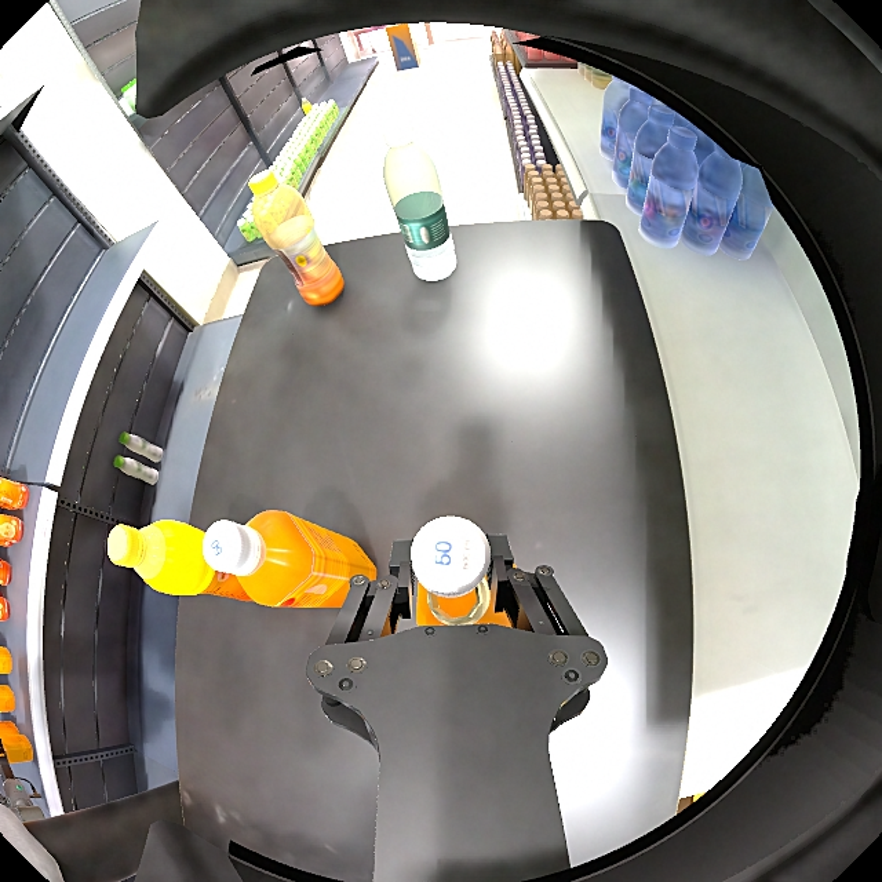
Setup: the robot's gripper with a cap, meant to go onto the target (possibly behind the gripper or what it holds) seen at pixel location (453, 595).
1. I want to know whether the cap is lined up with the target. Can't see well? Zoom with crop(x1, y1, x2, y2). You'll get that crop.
crop(360, 430, 570, 640)
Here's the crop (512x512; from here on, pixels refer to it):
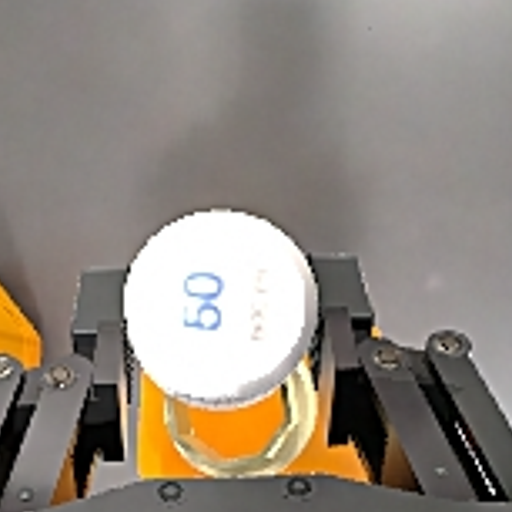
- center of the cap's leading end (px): (219, 321)
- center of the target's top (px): (228, 405)
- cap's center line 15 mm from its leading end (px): (220, 308)
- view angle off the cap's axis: 9°
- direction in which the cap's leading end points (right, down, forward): [0.01, 0.44, 0.90]
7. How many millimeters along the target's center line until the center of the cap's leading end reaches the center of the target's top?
Unclear from nearly end-on: roughly 6 to 27 mm. A look from the side would settle it.
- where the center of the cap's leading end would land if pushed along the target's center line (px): (234, 330)
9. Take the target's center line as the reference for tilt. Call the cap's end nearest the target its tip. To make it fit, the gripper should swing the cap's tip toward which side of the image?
Right
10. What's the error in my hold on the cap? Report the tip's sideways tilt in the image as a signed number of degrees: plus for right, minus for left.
-9°
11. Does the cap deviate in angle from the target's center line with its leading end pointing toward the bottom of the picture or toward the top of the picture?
down
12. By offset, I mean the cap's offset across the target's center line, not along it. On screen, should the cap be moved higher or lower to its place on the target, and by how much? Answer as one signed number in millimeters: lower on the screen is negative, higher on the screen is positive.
-15 mm
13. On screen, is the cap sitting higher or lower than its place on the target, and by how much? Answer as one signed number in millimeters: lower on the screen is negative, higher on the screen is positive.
+15 mm
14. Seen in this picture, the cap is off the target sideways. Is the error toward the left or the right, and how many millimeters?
Toward the right, 1 mm
